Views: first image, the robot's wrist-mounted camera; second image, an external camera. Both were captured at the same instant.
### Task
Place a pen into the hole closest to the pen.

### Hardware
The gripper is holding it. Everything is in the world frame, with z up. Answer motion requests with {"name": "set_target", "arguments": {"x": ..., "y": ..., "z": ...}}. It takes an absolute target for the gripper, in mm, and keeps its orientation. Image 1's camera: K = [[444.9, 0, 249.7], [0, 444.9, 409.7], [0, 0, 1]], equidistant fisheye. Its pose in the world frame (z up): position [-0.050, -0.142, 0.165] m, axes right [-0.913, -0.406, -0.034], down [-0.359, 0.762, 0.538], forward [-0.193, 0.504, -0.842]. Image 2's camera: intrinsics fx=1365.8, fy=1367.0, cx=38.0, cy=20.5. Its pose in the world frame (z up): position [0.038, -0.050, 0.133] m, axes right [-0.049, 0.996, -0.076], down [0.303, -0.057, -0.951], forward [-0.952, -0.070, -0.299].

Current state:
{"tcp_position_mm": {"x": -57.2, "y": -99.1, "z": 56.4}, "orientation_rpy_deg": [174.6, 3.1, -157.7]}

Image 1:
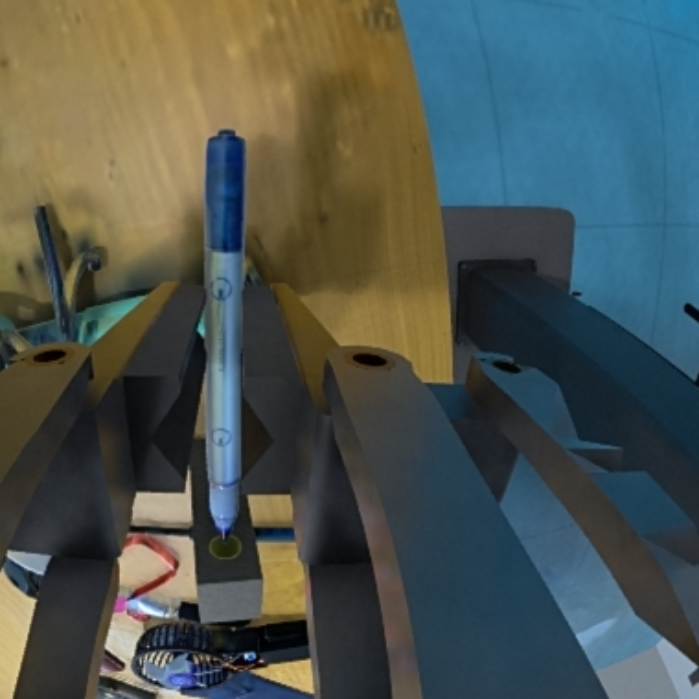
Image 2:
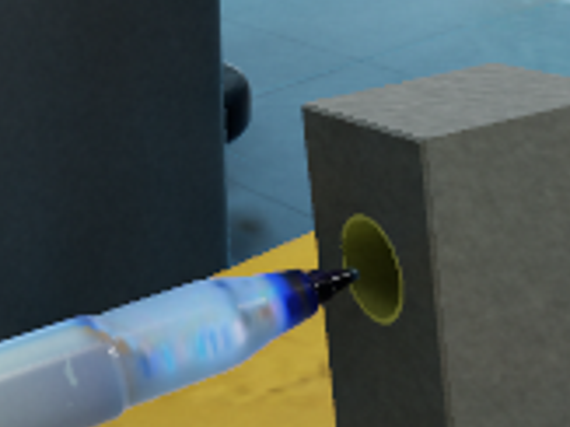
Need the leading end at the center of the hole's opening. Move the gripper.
{"name": "set_target", "arguments": {"x": -57.9, "y": -97.7, "z": 56.4}}

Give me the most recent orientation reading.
[174.6, 3.1, -157.7]
